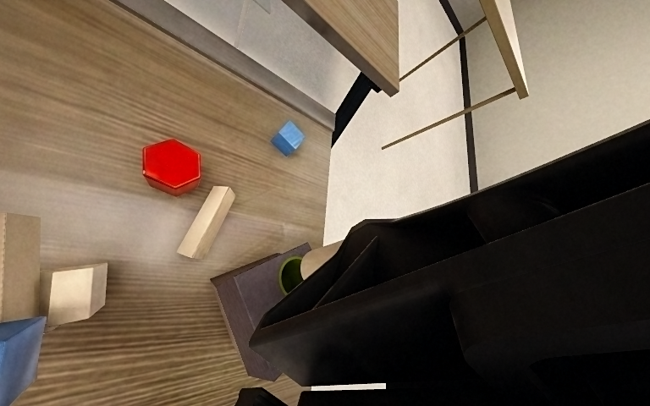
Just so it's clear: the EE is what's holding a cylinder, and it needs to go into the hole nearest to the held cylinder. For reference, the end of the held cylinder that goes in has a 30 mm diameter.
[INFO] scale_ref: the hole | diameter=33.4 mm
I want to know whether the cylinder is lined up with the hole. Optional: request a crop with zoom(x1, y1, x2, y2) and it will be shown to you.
zoom(260, 230, 360, 330)
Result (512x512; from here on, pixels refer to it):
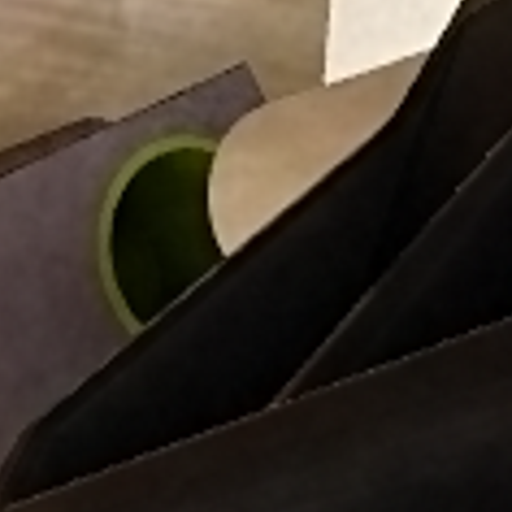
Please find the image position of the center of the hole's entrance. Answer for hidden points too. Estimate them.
(197, 244)
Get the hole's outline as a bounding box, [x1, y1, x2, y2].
[110, 148, 274, 350]
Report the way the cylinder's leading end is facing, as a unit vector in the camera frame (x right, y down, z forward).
[-0.55, 0.36, 0.75]
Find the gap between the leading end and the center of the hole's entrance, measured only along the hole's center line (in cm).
2.24
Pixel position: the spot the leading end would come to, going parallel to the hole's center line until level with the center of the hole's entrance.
(211, 227)
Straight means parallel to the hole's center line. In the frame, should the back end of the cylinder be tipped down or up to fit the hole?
up
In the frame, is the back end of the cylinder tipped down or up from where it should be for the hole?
down
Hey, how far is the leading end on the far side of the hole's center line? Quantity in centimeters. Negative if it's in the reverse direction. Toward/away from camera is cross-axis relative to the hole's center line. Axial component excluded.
0.38
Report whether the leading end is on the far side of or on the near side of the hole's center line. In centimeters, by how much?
0.38 cm to the far side
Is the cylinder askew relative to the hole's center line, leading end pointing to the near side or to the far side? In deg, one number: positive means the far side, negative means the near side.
10
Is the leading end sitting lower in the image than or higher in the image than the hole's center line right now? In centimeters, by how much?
0.16 cm higher
